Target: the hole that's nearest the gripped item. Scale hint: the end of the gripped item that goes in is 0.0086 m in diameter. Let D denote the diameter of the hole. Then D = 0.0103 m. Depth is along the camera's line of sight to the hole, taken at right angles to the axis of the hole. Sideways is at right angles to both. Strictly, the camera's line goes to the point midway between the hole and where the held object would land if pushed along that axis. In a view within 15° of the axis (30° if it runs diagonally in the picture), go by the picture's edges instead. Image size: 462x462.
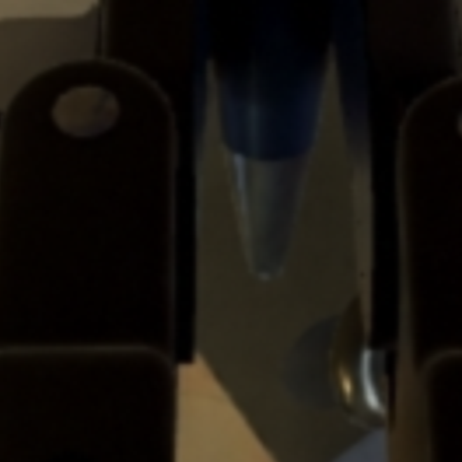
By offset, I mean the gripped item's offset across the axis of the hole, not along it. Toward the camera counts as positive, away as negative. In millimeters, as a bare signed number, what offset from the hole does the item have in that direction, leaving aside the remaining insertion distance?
-6
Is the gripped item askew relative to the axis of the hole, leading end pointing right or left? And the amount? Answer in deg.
Left, 26°
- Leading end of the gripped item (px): (266, 271)
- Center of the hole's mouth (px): (334, 360)
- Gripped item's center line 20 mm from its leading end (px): (268, 85)
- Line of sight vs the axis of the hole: 45°
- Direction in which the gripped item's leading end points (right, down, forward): [0.01, 0.89, 0.45]
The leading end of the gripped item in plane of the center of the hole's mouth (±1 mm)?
No
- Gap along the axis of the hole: 0.8 cm
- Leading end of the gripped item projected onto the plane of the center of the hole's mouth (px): (301, 326)
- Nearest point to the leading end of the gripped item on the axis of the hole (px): (298, 304)
